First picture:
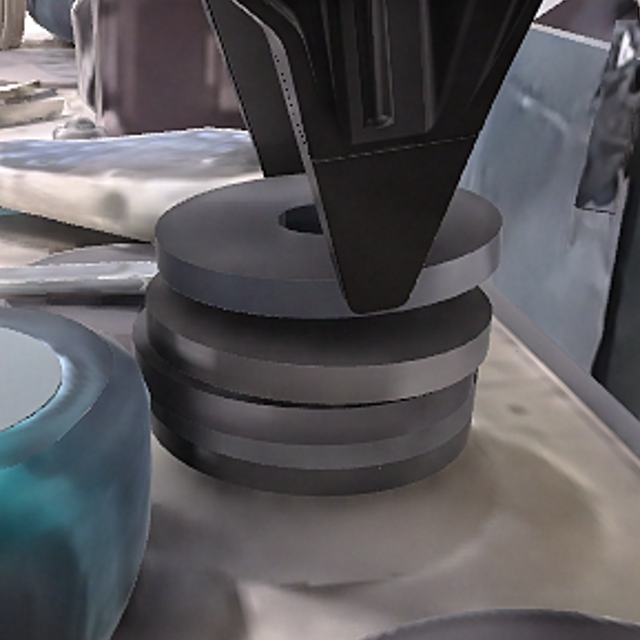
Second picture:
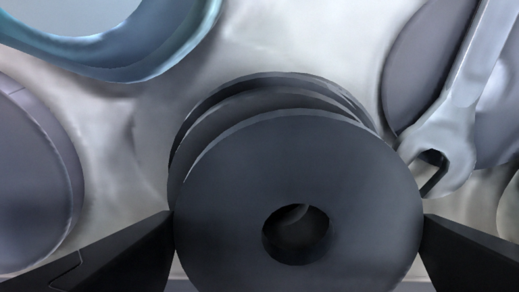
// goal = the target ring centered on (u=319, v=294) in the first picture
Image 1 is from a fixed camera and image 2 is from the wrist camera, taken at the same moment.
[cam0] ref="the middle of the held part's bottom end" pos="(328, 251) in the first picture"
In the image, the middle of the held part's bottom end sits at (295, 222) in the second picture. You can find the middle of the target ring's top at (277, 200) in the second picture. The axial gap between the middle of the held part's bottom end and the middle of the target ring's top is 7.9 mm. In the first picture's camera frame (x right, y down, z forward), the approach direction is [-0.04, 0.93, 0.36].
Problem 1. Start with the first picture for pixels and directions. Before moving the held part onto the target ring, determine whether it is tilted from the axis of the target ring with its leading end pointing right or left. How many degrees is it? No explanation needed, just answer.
5° right
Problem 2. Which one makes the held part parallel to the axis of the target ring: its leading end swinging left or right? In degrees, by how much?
5° left
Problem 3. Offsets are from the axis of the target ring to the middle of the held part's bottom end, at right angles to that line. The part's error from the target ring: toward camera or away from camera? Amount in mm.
Away from camera, 5.9 mm.
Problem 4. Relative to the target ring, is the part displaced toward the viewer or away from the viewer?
Away from the viewer
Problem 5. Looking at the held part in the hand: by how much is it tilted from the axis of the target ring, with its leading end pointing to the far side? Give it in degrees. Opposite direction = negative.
1
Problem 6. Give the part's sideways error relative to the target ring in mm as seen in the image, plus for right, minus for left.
+1.5 mm
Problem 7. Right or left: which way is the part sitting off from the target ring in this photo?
right
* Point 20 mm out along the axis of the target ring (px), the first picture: (323, 204)
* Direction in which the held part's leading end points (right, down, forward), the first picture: [0.04, 0.92, 0.38]
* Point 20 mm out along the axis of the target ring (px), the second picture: (280, 239)
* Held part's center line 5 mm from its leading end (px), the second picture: (296, 230)
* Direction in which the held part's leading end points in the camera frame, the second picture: [0.00, -0.33, 0.94]
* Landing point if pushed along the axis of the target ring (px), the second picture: (293, 207)
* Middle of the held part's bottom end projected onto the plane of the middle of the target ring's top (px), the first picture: (326, 284)
